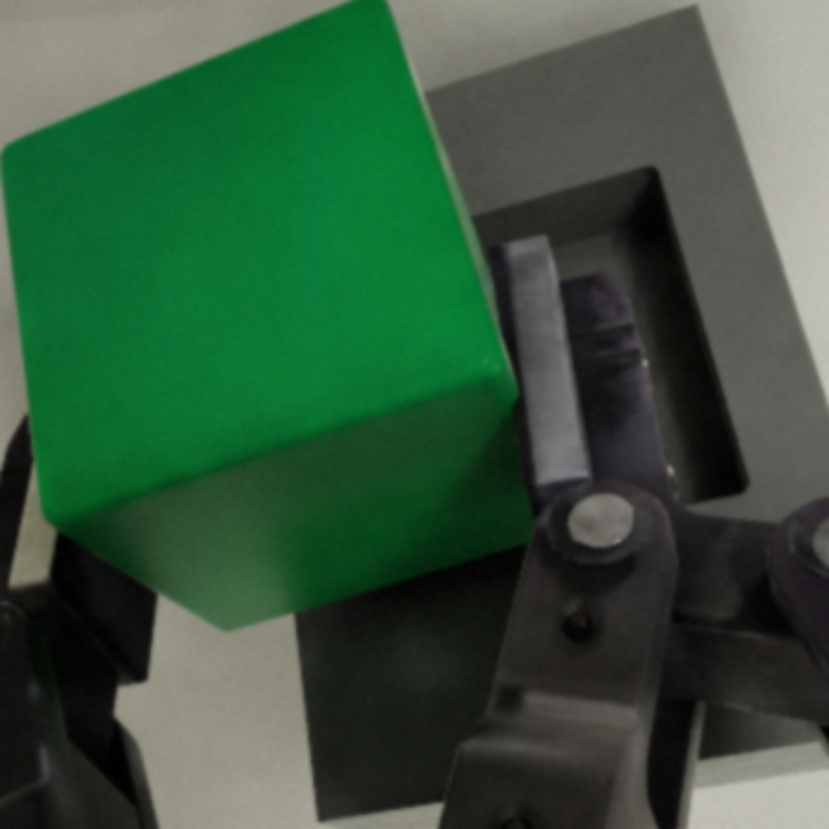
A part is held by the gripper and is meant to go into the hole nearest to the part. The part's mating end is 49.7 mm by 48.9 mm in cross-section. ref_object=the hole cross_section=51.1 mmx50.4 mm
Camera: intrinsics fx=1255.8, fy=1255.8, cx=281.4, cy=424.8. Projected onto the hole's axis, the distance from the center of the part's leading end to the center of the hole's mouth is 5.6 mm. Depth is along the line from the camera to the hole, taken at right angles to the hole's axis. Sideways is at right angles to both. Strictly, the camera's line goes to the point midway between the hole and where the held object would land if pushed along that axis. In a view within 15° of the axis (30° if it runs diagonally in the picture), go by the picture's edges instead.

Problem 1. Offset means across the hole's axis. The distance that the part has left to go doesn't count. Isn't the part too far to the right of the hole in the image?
No
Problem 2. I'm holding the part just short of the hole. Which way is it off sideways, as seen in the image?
Left.
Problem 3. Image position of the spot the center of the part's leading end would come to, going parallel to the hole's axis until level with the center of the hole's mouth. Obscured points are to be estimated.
[362, 436]
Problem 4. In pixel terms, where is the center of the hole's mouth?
[516, 363]
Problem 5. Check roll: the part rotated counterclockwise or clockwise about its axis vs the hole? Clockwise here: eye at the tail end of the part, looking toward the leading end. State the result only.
counterclockwise
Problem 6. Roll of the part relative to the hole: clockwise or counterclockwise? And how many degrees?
counterclockwise, 5°
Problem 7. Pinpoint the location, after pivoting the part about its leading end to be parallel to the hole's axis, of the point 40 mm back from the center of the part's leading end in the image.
[242, 286]
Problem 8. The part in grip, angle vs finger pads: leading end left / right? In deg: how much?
0°
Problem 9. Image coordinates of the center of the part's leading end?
[350, 421]
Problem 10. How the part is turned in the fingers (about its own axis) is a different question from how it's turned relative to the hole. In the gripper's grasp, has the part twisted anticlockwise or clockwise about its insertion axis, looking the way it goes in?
Anticlockwise
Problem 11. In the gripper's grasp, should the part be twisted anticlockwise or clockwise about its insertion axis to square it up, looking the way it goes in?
Clockwise
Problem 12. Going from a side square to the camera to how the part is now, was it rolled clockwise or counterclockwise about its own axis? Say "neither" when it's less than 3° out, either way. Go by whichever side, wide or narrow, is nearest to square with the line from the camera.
clockwise
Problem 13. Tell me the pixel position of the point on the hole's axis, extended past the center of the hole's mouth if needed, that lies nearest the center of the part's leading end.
[509, 346]
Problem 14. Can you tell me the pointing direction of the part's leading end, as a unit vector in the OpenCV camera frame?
[0.33, 0.38, 0.87]
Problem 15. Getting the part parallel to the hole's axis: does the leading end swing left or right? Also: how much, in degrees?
right, 1°
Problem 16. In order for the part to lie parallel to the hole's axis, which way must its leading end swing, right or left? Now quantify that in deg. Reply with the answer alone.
right, 1°
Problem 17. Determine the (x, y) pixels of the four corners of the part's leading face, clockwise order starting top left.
[164, 330], [472, 217], [575, 531], [220, 640]
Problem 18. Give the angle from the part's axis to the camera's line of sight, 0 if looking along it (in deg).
28°
